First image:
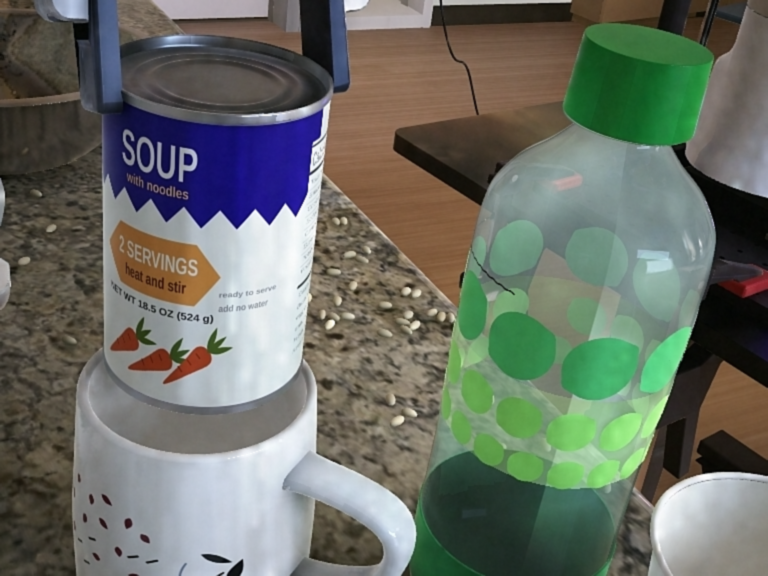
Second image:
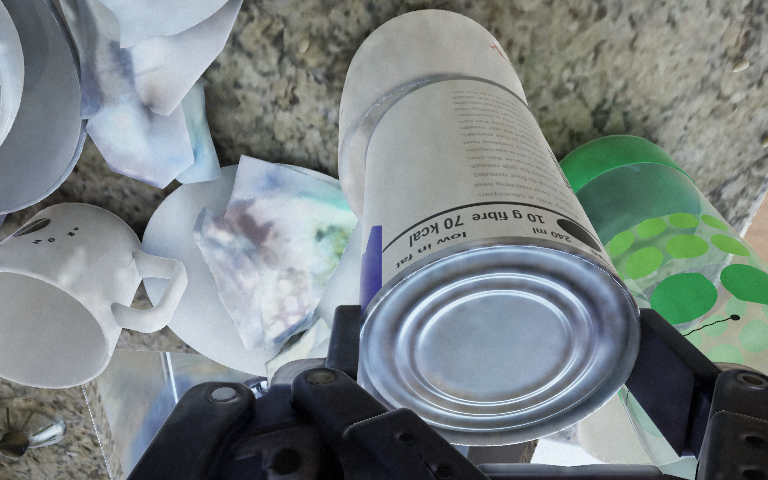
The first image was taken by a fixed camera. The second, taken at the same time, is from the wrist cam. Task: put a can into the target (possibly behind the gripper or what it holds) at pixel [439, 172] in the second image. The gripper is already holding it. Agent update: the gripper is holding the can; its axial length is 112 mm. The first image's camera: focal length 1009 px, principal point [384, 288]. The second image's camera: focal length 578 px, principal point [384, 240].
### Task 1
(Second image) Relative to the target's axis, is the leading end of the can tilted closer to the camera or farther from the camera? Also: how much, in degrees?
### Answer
0.8° closer
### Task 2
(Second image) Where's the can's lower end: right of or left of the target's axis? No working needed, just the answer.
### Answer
Right
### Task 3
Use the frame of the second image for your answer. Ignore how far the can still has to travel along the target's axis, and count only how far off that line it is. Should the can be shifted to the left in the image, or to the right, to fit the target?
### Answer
It should be shifted to the left.
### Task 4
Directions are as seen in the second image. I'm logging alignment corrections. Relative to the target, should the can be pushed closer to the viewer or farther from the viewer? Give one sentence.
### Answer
It should be pushed farther from the viewer.
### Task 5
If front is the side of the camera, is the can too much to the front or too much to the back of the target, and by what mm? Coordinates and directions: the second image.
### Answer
Too much to the front, 6.7 mm.
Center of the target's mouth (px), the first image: [199, 381]
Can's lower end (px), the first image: [204, 353]
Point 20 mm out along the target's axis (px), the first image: [200, 337]
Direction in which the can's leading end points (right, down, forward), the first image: [-0.13, 0.85, 0.51]
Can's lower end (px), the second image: [453, 162]
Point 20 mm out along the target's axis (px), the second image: [442, 194]
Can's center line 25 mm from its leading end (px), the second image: [460, 192]
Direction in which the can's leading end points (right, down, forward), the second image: [0.00, -0.57, 0.82]
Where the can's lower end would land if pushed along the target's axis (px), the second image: [452, 155]
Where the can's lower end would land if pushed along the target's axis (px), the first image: [204, 367]
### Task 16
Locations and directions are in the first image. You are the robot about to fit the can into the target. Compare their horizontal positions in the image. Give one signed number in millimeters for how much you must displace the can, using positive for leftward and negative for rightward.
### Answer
+1.6 mm
